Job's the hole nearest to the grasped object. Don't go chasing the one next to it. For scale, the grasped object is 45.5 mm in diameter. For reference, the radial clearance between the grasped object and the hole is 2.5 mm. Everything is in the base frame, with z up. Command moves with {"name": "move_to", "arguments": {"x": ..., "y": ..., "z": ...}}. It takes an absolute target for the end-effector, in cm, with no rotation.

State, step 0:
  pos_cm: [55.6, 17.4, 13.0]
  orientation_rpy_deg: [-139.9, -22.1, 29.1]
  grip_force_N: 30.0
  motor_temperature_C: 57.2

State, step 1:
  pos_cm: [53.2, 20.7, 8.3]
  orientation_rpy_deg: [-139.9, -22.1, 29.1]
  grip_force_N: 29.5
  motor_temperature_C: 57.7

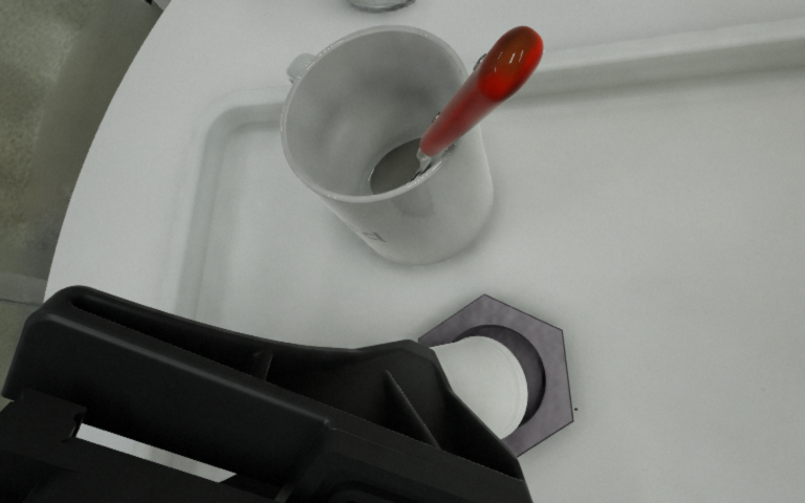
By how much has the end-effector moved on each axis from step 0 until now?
[-2.4, 3.3, -4.7]
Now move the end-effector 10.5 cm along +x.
{"name": "move_to", "arguments": {"x": 63.7, "y": 20.7, "z": 8.3}}
